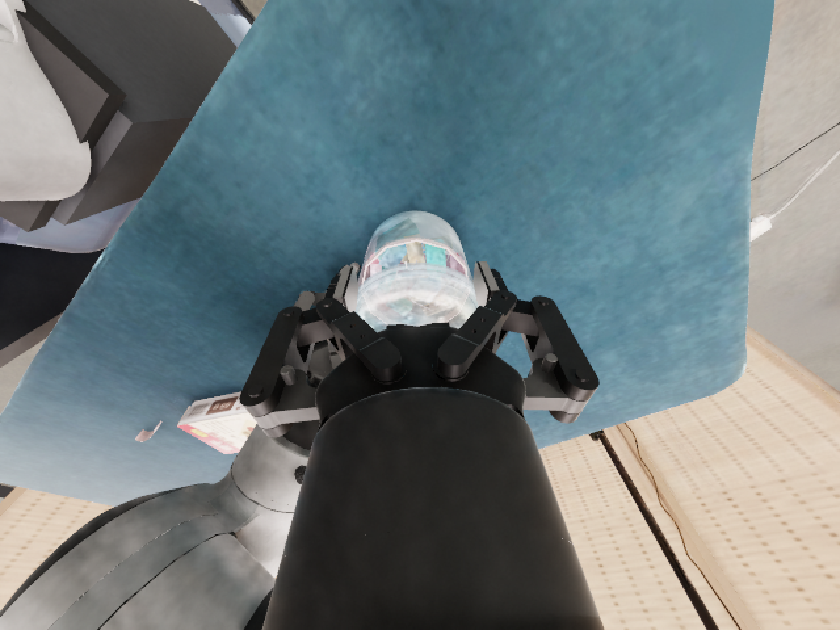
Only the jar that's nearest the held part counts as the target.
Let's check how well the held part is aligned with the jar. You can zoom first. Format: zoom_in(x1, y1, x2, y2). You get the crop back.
zoom_in(290, 180, 530, 420)
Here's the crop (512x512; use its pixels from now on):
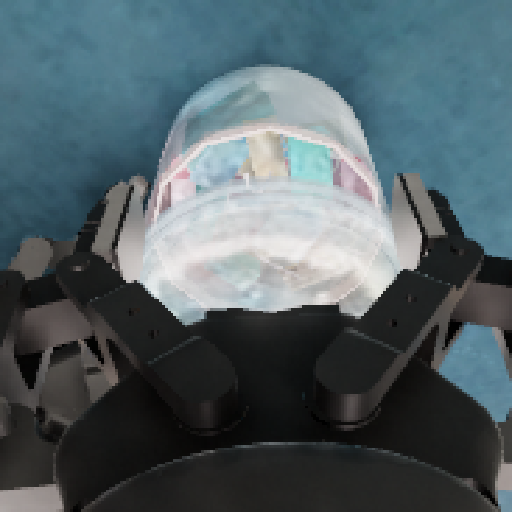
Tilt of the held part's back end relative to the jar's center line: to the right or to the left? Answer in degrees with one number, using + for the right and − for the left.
1
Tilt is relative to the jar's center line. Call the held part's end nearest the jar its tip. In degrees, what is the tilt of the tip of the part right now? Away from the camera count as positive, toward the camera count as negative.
-12°
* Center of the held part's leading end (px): (270, 282)
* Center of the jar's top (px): (267, 238)
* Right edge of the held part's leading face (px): (405, 277)
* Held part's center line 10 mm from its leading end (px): (271, 303)
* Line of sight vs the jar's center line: 34°
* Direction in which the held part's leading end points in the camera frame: [-0.05, -0.77, 0.63]
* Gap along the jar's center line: 23.6 mm
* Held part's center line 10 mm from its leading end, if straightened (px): (271, 299)
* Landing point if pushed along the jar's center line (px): (270, 246)
